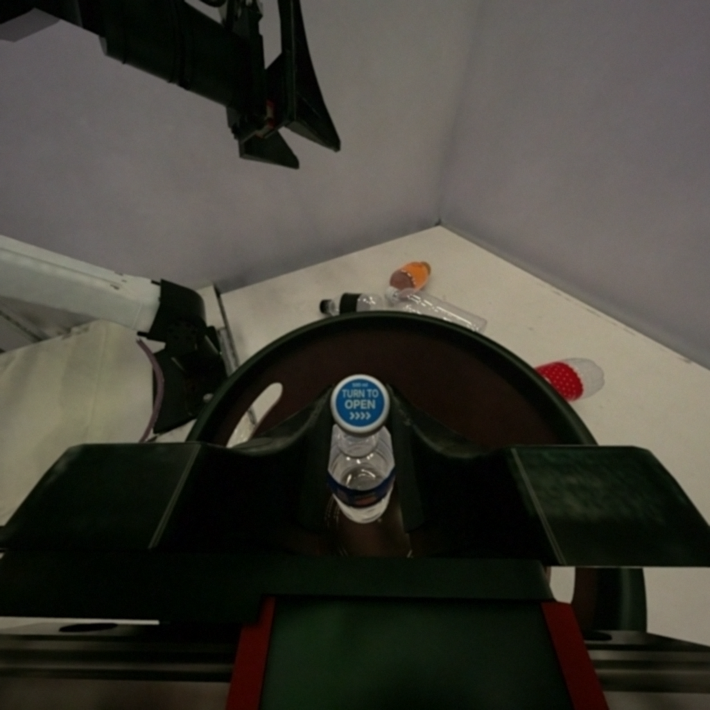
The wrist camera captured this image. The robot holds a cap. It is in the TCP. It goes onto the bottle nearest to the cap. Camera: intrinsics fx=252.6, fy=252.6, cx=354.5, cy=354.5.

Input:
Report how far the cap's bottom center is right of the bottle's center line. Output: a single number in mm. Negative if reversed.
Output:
3.7
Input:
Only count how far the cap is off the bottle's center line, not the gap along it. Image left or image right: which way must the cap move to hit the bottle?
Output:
Image left
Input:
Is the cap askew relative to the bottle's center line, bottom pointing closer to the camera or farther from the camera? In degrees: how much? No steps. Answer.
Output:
farther, 14°
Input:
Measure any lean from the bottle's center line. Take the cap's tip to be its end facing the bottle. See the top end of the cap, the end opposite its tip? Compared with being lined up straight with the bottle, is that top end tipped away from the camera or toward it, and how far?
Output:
Toward the camera, 14 degrees.
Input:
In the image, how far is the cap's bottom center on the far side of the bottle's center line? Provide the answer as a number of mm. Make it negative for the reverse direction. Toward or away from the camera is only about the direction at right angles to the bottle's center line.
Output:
-4.2
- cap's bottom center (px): (360, 409)
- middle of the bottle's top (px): (356, 426)
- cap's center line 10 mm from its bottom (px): (360, 404)
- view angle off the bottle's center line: 25°
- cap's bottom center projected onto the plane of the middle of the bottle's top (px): (362, 431)
